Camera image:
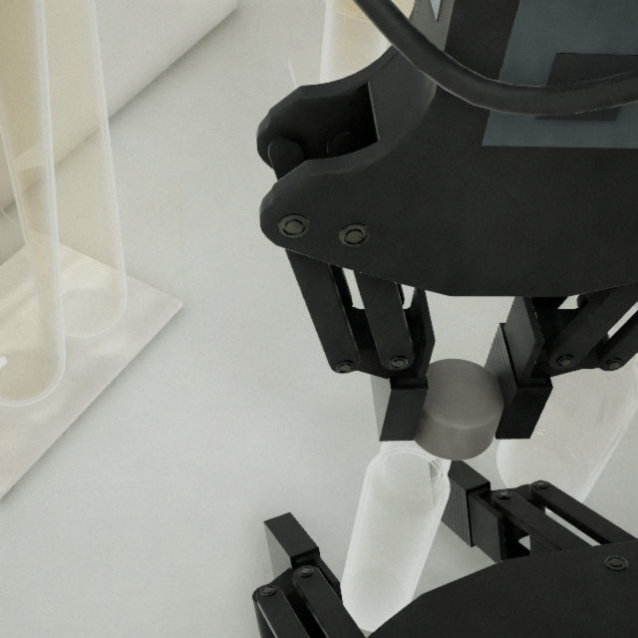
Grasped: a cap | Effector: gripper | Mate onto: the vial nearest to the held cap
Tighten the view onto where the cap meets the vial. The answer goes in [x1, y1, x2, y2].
[390, 330, 620, 560]
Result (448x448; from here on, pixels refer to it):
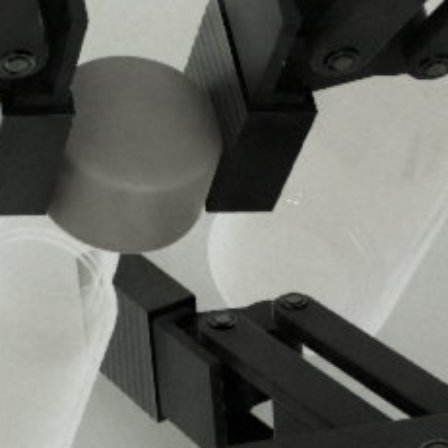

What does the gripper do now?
Tilt the cap's upper end 3° nearer to the camera, pivoting on its bottom. Move the cap 5.7 mm to the left and 6.2 mm nearer to the camera. Then push it straight on.
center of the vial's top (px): [52, 235]
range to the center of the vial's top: 20.9 cm
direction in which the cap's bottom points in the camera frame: [-0.08, 0.71, 0.70]
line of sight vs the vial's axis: 36°
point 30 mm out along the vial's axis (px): [96, 73]
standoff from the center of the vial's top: 4.7 mm
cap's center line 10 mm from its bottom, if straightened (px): [133, 134]
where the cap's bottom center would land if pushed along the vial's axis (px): [110, 209]
